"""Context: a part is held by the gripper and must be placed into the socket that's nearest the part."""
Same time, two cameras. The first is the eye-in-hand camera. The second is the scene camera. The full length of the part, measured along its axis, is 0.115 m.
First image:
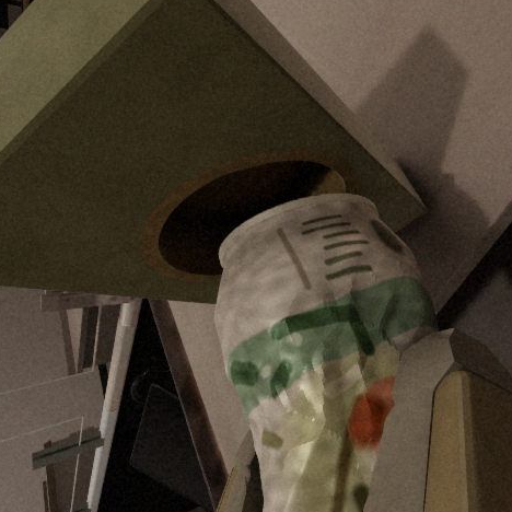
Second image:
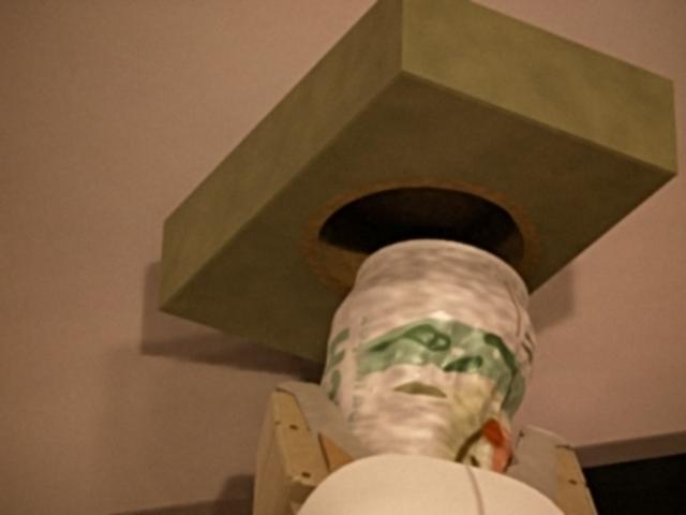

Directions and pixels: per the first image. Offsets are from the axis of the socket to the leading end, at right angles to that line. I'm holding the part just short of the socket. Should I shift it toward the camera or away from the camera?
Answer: I should shift it away from the camera.
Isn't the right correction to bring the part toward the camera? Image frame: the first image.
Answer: No
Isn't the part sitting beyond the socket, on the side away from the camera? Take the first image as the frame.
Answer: No
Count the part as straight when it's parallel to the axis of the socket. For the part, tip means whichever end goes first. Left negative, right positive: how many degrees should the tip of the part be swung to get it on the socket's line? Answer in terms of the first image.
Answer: -6°
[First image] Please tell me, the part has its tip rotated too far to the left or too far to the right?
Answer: Too far to the right.
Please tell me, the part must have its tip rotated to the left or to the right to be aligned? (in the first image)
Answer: To the left.
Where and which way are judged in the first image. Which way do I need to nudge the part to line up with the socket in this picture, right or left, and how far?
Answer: Left, 11 mm
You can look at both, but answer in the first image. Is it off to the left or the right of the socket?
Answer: right
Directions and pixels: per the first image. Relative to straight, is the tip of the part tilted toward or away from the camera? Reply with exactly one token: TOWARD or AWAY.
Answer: TOWARD
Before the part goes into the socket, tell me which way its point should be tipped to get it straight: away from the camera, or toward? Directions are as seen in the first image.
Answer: Away
